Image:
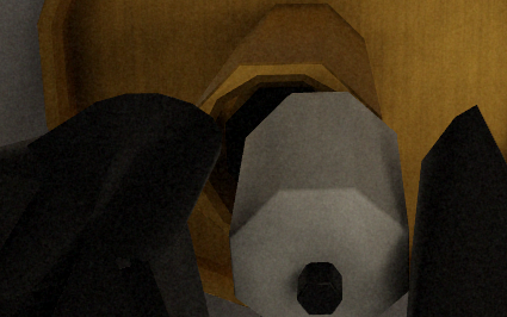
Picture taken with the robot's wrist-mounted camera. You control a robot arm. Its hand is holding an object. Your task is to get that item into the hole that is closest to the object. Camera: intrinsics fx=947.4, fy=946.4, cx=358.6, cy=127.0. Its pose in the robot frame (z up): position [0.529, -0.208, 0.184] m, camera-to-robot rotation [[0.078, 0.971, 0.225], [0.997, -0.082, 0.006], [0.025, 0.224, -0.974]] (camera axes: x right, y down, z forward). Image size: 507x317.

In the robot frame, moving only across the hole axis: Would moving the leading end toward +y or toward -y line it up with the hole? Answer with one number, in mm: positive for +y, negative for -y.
-4.8

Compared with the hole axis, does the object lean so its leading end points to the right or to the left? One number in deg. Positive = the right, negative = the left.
0

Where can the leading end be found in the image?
(322, 149)

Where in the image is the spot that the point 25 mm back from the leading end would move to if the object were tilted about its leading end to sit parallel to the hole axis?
(318, 221)

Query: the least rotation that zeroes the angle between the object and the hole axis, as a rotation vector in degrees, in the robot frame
[-1, -14, 0]

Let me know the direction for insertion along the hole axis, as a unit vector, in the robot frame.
[0.00, 0.00, -1.00]

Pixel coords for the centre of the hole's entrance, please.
(284, 159)

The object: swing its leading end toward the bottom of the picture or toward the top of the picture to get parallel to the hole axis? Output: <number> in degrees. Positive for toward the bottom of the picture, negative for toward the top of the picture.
+14

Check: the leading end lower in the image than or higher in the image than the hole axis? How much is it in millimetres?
Higher, 2.6 mm

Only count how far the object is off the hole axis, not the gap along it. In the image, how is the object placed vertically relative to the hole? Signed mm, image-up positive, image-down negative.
+2.6 mm

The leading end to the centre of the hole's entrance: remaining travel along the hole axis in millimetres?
5.3 mm

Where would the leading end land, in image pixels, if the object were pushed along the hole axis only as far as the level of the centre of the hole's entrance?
(323, 138)
